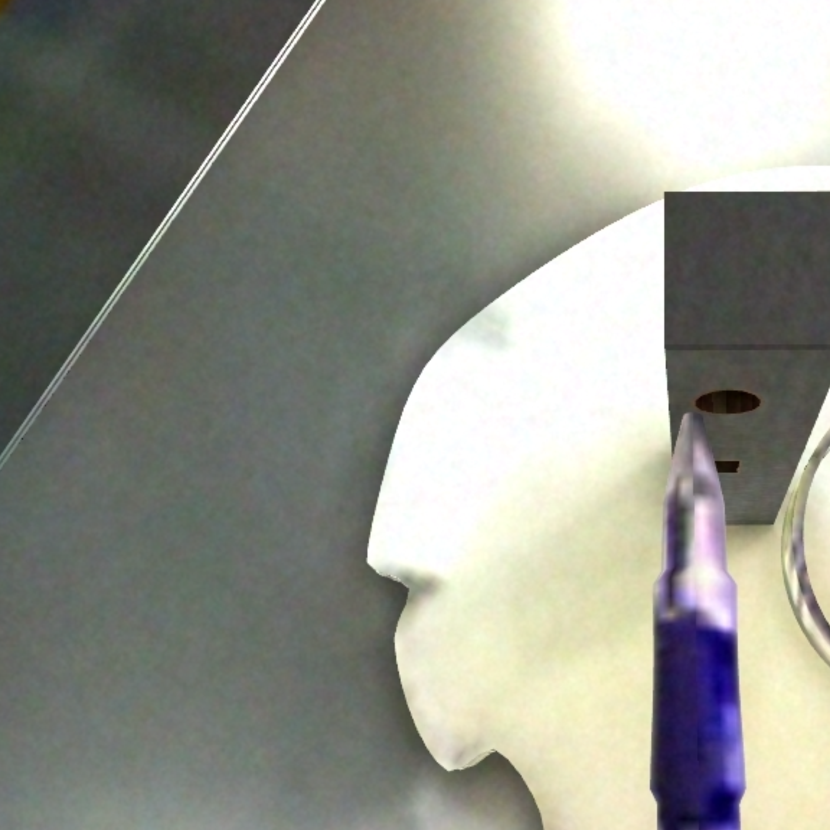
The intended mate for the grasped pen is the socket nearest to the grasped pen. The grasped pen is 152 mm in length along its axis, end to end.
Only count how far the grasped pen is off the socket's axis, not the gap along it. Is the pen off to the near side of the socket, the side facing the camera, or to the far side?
near
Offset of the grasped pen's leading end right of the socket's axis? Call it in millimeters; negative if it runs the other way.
-5.4
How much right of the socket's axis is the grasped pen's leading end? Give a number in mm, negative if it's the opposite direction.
-5.4
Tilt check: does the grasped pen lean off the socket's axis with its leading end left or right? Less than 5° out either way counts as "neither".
neither
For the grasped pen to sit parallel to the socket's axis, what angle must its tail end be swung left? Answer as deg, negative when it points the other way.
+1
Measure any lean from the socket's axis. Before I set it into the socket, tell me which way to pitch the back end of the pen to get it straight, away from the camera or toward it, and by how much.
Away from the camera by 3°
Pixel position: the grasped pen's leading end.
(692, 415)
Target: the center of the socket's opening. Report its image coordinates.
(727, 403)
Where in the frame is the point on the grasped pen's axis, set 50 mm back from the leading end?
(699, 753)
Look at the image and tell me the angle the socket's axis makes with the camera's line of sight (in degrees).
67°
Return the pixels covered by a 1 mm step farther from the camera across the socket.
2.6
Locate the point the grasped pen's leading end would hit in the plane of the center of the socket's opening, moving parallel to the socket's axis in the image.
(692, 393)
